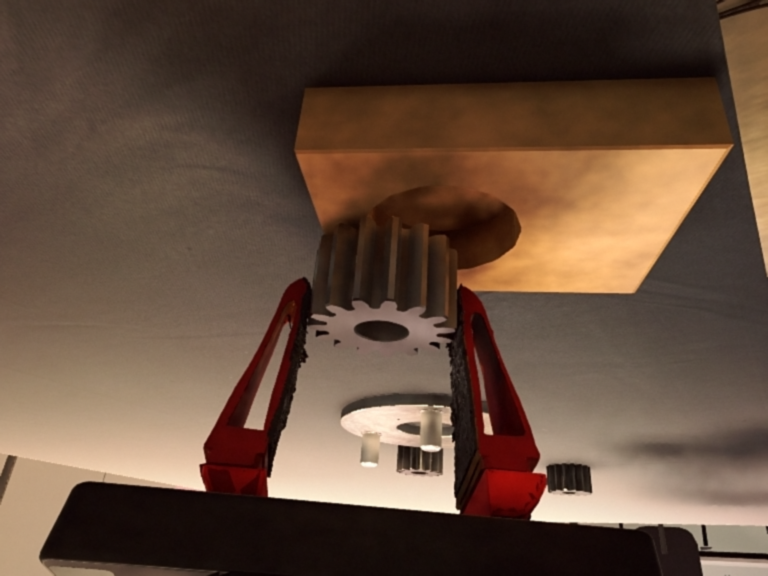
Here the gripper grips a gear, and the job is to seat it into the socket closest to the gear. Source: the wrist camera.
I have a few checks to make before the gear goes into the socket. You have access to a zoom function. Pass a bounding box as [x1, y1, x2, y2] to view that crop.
[200, 70, 660, 530]
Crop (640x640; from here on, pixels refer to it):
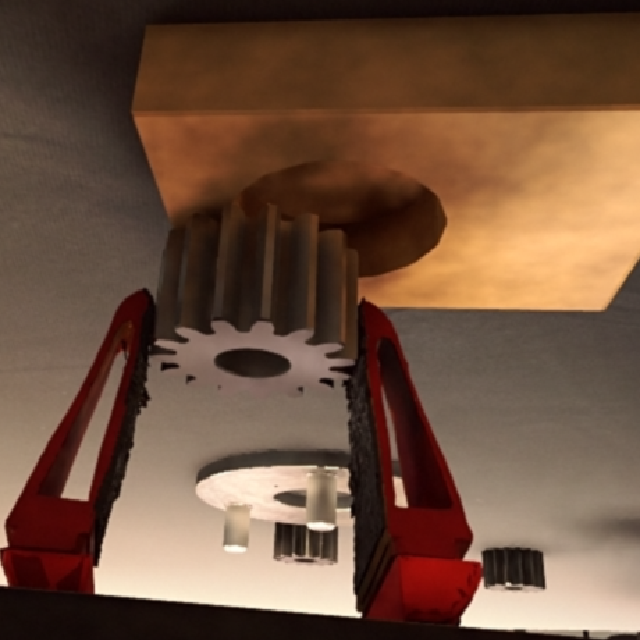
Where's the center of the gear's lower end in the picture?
(260, 256)
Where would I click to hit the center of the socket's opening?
(335, 227)
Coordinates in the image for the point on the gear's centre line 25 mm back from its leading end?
(252, 362)
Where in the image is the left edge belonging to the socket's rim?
(228, 222)
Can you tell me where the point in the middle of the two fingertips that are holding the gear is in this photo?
(256, 299)
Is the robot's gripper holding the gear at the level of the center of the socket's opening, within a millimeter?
Yes
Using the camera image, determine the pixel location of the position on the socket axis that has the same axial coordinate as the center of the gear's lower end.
(335, 230)
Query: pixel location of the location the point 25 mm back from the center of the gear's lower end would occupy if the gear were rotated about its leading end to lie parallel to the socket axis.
(252, 362)
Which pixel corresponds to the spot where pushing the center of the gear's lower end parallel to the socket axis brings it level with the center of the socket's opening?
(260, 254)
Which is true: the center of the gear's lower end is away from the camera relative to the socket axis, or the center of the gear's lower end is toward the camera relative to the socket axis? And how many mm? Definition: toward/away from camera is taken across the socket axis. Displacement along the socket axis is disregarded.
Away, 12.2 mm
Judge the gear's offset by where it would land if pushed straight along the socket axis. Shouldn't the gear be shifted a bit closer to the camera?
Yes
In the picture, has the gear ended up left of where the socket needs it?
Yes
